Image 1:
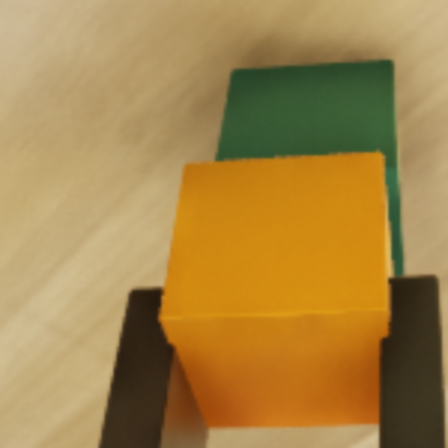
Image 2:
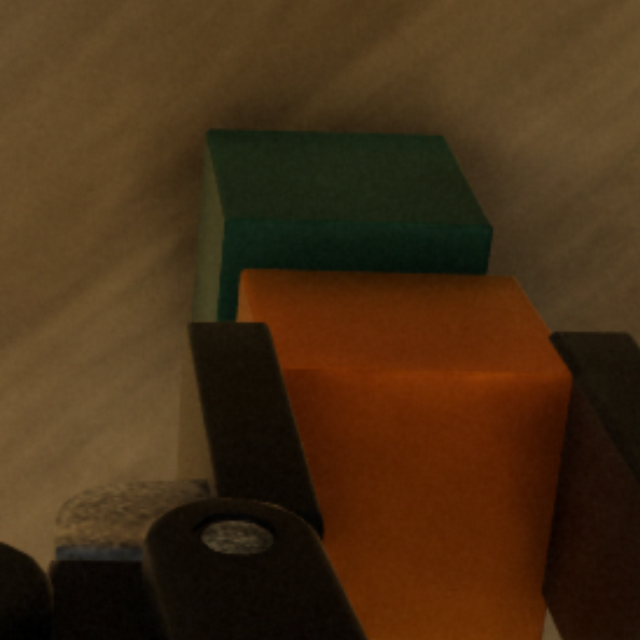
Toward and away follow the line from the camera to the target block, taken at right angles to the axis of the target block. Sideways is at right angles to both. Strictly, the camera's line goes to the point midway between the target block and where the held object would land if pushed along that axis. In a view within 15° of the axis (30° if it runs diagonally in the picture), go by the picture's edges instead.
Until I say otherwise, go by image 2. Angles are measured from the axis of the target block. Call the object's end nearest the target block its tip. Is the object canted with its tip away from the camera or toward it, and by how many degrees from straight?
Tip away from the camera, 5°
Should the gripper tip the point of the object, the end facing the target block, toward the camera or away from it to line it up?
Toward the camera
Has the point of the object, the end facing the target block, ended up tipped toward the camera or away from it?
Away from it
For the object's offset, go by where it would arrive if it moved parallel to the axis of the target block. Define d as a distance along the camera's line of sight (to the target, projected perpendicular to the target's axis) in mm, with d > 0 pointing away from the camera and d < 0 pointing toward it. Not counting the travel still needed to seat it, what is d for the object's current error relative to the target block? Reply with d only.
5.3
